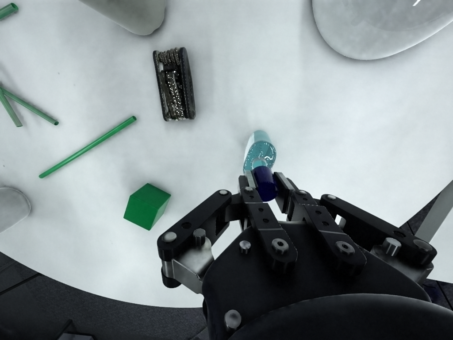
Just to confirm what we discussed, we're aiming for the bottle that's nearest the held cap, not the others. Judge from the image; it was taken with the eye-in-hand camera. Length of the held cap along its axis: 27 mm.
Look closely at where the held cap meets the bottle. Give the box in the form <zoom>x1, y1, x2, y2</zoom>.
<zoom>200, 120, 300, 220</zoom>
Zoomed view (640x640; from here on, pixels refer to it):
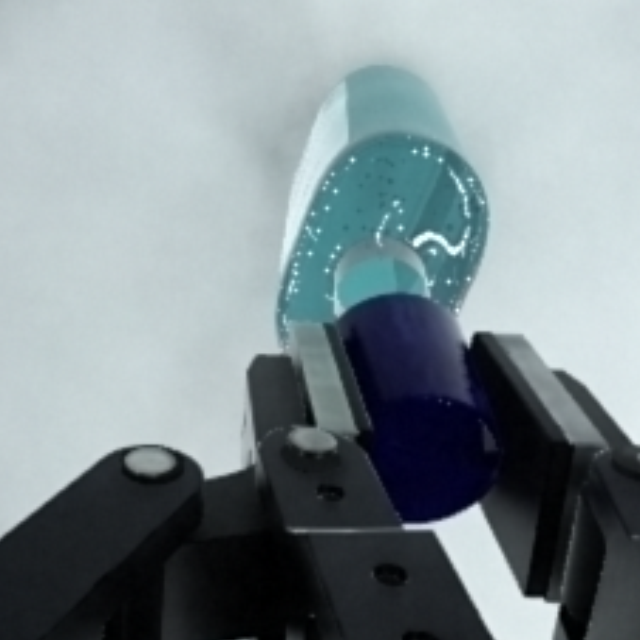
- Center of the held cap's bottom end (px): (393, 351)
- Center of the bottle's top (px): (378, 282)
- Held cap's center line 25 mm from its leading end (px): (415, 456)
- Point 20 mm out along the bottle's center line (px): (383, 324)
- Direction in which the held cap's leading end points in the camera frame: [0.04, -0.55, 0.83]
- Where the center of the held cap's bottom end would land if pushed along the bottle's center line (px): (389, 317)
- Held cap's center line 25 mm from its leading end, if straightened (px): (401, 420)
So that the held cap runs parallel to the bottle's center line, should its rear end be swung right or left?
Left
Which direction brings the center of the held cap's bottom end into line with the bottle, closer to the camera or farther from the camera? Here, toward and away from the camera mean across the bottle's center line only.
Closer
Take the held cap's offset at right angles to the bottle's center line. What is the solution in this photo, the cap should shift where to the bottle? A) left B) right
A
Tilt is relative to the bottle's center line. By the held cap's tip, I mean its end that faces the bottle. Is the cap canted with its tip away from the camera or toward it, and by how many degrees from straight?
Tip toward the camera, 14°
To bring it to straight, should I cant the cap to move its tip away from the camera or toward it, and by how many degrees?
Tip away from the camera, 14°
